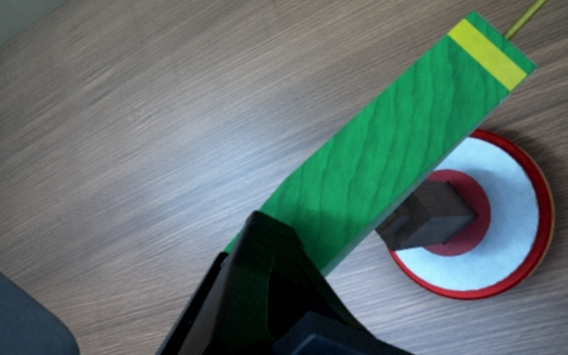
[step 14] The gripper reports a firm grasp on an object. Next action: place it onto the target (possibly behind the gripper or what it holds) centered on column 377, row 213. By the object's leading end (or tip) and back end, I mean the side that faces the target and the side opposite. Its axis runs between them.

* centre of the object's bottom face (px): (339, 214)
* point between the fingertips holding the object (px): (253, 243)
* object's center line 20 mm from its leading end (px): (318, 226)
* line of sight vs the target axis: 22°
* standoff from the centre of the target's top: 34.5 mm
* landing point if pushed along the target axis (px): (374, 214)
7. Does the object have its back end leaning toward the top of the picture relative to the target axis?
no
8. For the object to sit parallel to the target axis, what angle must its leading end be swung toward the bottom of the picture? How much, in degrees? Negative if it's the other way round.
13
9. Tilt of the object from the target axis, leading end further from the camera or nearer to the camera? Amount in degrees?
4° further
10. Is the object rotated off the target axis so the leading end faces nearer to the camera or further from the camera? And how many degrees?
4° further
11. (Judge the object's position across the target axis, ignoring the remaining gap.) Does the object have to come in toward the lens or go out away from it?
in
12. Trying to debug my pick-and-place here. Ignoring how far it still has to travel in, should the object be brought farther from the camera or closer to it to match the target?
Closer
